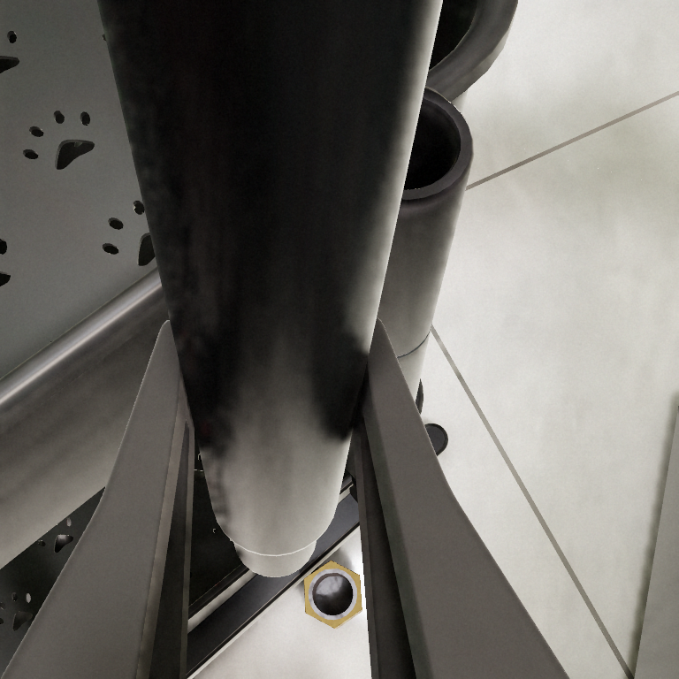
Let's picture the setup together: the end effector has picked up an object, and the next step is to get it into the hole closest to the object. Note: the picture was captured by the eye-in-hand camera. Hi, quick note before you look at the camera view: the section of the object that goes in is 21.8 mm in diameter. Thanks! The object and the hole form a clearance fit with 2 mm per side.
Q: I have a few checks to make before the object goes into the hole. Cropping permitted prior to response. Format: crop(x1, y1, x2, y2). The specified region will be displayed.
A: crop(120, 389, 410, 679)
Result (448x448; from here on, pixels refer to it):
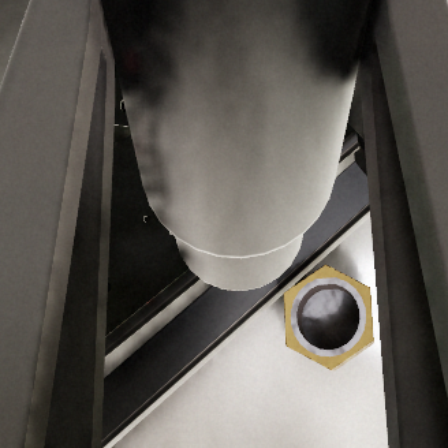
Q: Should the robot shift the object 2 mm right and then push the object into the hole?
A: Not yet. Swing the object's back end 6° left and 10° down in the image, pivoting on its lower end. Then make that move, and push it straight in.
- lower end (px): [239, 227]
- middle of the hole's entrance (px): [328, 316]
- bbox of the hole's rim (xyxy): [296, 284, 359, 349]
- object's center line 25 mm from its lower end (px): [239, 180]
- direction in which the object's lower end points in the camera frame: [-0.07, 0.50, 0.86]
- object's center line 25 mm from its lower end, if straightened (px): [221, 207]
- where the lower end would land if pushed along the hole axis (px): [323, 316]
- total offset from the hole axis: 2 mm
